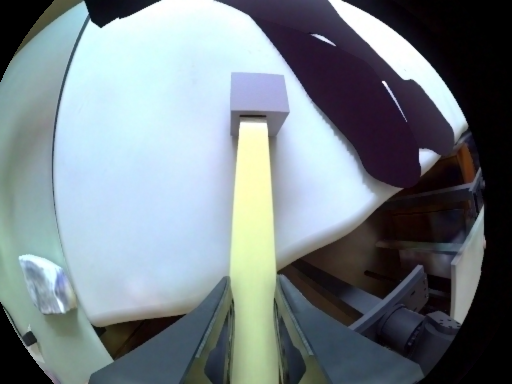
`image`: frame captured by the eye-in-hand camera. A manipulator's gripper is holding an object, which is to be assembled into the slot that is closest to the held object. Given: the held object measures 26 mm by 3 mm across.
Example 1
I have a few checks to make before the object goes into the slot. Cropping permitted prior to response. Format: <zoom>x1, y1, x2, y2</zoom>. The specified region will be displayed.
<zoom>190, 110, 310, 230</zoom>
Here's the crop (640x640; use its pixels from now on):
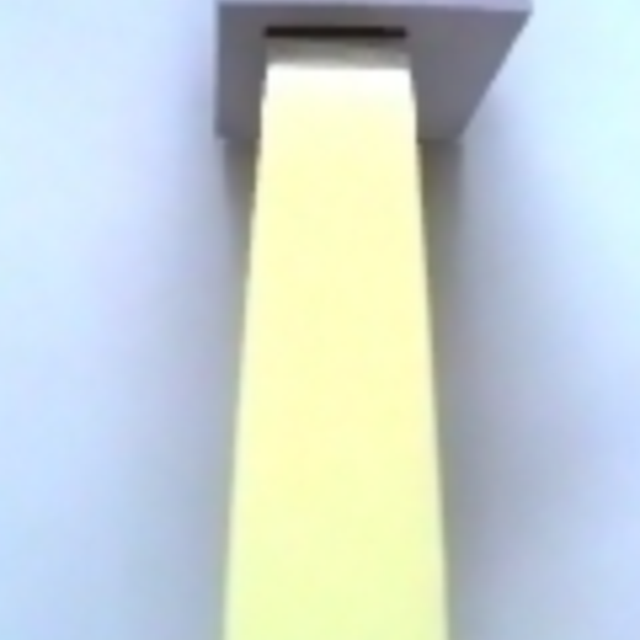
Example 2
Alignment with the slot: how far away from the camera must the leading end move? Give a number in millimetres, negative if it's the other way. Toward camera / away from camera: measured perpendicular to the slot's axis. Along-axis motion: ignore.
0.1
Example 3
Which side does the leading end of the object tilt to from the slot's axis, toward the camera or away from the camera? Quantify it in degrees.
away, 27 deg
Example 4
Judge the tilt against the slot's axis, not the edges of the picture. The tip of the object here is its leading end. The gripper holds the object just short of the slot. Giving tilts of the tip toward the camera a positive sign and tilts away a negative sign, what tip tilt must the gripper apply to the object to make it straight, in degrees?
+27°
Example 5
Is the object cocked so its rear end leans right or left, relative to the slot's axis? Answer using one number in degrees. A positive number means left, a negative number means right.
2
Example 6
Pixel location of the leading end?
(339, 51)
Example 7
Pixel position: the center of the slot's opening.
(335, 32)
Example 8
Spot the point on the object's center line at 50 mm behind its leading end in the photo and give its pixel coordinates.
(338, 232)
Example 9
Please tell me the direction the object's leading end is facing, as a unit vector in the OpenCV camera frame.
[0.00, -0.82, 0.58]
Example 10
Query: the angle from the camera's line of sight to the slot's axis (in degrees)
59 deg
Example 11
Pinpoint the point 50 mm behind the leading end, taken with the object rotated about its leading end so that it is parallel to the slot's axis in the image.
(353, 307)
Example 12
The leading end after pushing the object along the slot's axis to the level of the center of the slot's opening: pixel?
(338, 31)
